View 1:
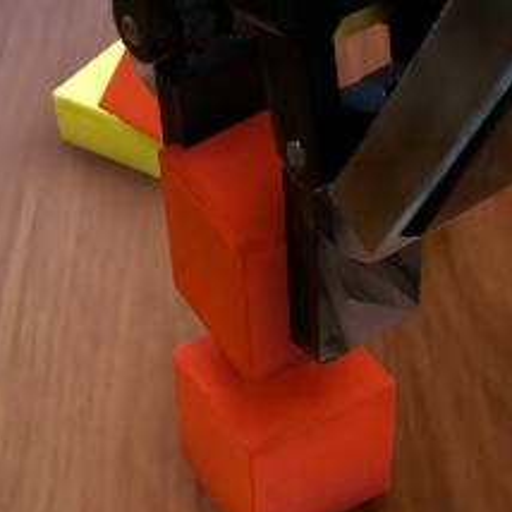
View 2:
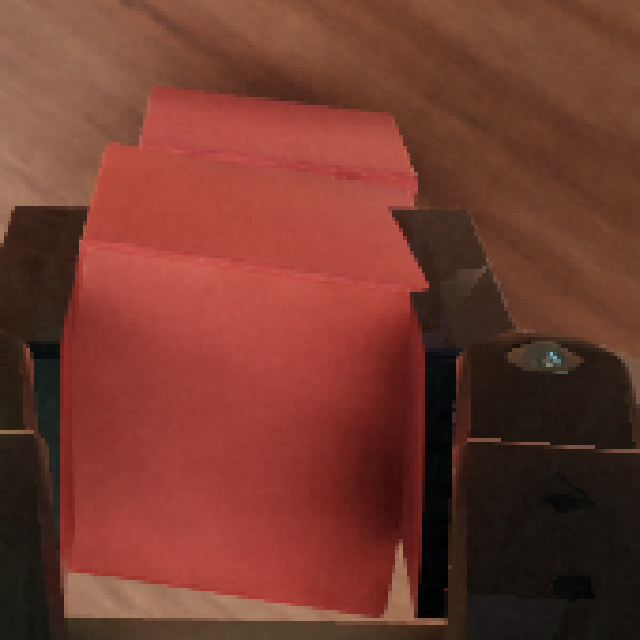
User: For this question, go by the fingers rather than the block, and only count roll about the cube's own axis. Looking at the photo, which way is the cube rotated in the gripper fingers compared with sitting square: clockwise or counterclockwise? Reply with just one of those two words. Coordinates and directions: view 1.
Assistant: clockwise
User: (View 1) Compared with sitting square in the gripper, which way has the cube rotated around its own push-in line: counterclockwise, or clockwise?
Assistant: It has rotated clockwise, by 8 degrees.
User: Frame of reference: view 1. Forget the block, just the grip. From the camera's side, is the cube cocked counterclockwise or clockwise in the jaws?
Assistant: clockwise
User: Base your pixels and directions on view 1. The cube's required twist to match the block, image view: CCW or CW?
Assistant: CCW
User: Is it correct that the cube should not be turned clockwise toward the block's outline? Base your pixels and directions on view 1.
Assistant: Yes
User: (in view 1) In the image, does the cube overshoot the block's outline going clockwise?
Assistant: Yes.
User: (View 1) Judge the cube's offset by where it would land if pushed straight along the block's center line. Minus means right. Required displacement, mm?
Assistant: 1.0 mm
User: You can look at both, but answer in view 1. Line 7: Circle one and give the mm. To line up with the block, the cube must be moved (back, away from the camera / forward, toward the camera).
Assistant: Forward, toward the camera, 4.0 mm
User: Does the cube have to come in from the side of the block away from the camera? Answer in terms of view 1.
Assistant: Yes
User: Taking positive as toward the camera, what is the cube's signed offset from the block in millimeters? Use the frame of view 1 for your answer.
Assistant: -4.0 mm
